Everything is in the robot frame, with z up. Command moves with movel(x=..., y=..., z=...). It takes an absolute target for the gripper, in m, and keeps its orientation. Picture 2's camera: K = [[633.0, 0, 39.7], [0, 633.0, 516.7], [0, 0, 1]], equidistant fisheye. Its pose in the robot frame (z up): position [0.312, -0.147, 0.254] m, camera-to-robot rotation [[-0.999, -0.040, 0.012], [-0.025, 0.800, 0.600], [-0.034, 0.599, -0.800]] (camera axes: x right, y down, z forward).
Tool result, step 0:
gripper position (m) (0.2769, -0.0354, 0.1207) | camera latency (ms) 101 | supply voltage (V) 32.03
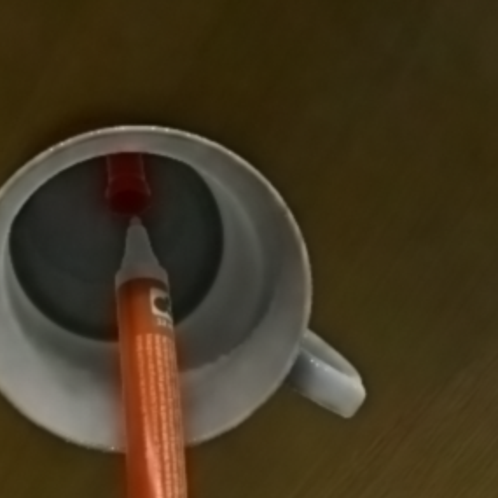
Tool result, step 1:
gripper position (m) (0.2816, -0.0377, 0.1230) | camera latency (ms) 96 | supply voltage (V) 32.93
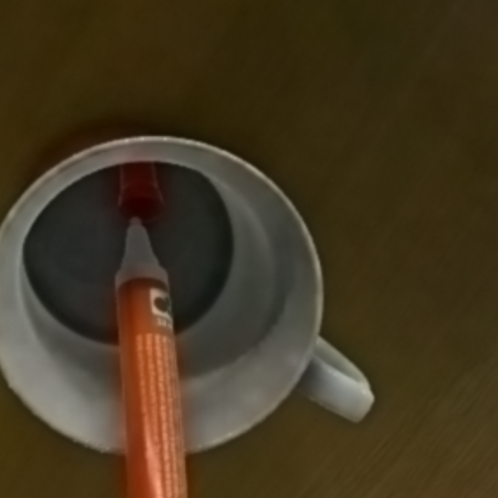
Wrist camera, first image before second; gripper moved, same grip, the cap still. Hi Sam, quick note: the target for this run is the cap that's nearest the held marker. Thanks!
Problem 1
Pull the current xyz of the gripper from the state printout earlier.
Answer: (0.2816, -0.0377, 0.1230)
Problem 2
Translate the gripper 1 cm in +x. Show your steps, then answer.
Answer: Now at (0.2816, -0.0377, 0.1230)
Move by (0.0100, 0.0000, 0.0000)
x: 0.2816 + 0.0100 = 0.2916
y: -0.0377 + 0.0000 = -0.0377
z: 0.1230 + 0.0000 = 0.1230
Final answer: movel(x=0.2916, y=-0.0377, z=0.1230)
